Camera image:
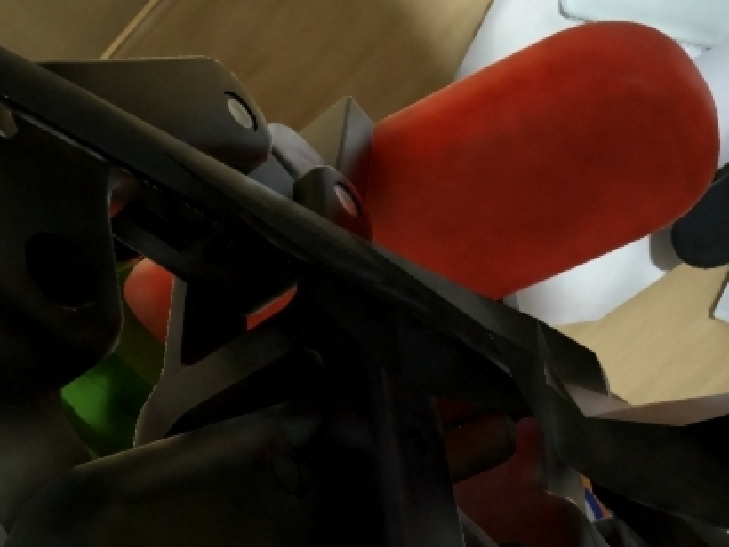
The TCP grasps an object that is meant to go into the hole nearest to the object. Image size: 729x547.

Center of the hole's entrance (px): [130, 422]
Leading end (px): [189, 329]
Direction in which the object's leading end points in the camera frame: [-0.65, 0.30, 0.70]
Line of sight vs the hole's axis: 40 degrees
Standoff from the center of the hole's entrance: 1.6 mm
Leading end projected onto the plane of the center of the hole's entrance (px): [184, 331]
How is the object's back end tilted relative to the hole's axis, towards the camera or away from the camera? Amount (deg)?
4 degrees towards
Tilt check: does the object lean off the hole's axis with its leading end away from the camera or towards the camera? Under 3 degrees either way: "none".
Away
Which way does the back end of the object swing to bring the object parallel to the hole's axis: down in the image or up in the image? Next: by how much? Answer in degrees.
1 degree up
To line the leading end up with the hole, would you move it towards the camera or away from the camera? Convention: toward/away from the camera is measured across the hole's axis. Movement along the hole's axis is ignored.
Towards
